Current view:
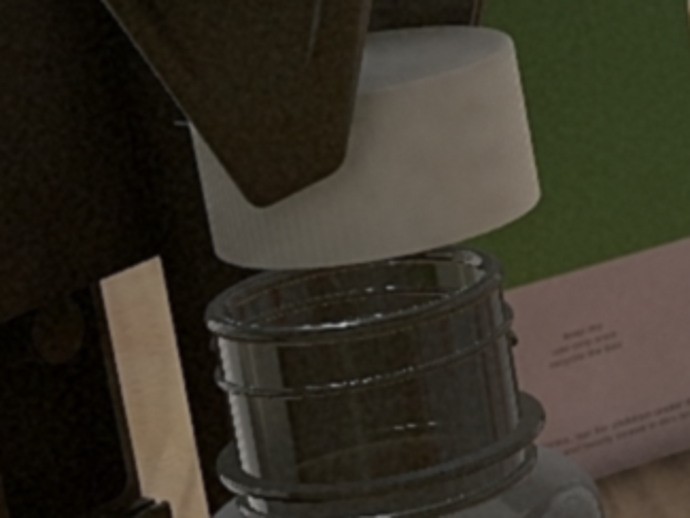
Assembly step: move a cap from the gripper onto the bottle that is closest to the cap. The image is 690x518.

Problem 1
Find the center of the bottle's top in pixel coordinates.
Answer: (353, 284)

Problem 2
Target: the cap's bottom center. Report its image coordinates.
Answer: (378, 222)

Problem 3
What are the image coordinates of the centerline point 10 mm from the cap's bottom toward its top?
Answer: (362, 136)

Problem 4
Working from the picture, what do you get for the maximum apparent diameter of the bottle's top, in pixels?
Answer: 306

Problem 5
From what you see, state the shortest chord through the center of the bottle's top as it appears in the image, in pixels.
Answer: 74

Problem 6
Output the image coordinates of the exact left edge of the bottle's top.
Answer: (201, 310)

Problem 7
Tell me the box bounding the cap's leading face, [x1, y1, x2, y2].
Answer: [215, 178, 540, 269]

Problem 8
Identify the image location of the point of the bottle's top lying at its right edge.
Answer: (503, 258)

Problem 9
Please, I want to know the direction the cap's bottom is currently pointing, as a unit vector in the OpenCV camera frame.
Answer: [0.15, 0.94, 0.30]

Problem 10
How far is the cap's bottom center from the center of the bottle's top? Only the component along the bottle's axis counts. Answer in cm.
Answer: 0.32 cm

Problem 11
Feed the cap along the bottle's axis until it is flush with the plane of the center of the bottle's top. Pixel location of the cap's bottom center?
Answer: (383, 249)

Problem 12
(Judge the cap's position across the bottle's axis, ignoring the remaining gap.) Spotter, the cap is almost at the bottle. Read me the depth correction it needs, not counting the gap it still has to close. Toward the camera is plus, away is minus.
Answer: +13.9 mm

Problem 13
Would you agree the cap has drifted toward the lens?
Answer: No

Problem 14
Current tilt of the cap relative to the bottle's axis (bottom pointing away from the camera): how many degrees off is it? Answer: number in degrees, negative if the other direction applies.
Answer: 0

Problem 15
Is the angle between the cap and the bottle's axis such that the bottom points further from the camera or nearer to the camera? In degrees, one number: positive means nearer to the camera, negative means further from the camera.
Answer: 0
